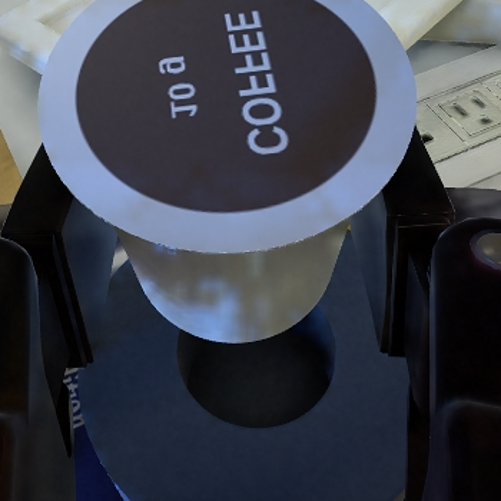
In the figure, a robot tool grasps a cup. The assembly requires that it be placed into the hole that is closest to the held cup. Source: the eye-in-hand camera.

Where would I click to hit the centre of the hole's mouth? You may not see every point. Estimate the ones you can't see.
(255, 346)
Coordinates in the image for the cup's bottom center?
(233, 245)
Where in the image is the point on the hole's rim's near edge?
(261, 428)
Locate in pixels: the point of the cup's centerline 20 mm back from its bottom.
(230, 190)
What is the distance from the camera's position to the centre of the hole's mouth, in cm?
19.0 cm
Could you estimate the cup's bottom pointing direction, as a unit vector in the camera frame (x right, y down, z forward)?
[0.06, 0.56, 0.83]
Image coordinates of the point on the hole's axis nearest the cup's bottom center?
(247, 186)
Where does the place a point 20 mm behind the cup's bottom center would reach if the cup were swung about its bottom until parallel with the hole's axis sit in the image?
(227, 175)
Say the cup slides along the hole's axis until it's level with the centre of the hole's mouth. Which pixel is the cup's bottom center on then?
(246, 396)
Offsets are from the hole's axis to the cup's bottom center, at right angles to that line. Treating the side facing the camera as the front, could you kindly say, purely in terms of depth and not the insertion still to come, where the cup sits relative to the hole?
In front of it
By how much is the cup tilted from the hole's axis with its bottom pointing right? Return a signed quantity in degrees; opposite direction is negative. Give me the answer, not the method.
-1
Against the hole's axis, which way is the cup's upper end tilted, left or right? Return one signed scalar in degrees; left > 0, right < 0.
-1
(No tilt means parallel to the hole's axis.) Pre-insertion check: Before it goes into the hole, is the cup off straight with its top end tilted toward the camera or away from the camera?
Its top end is tilted 8° toward the camera.
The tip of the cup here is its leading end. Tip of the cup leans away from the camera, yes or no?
Yes
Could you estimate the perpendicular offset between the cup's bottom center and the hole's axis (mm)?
15
